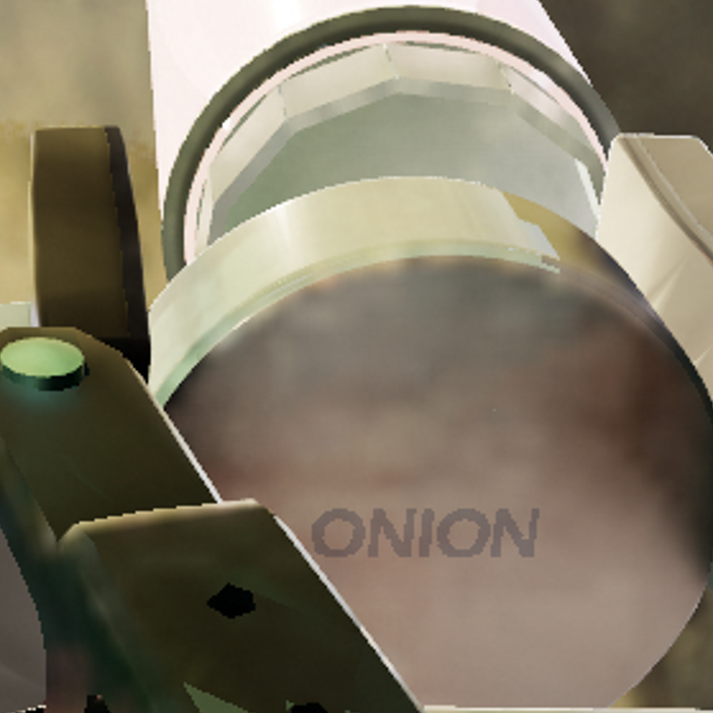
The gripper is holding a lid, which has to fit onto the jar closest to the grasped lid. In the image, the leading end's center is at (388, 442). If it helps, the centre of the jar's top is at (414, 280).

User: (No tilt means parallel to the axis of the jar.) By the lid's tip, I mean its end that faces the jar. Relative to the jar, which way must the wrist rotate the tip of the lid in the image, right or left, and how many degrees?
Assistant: Right, 4 degrees
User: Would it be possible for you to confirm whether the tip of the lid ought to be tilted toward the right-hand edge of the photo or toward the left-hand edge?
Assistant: It ought to be tilted toward the right-hand edge.
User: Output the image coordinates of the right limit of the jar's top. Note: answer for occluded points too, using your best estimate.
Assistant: (628, 220)
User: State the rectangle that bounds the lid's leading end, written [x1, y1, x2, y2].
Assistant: [102, 174, 672, 682]
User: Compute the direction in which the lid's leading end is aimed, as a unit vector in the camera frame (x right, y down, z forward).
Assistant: [-0.04, -0.38, 0.93]
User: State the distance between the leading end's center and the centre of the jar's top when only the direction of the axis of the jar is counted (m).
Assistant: 0.0257 m
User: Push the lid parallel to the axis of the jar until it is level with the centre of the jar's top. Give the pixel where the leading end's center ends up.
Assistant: (349, 293)
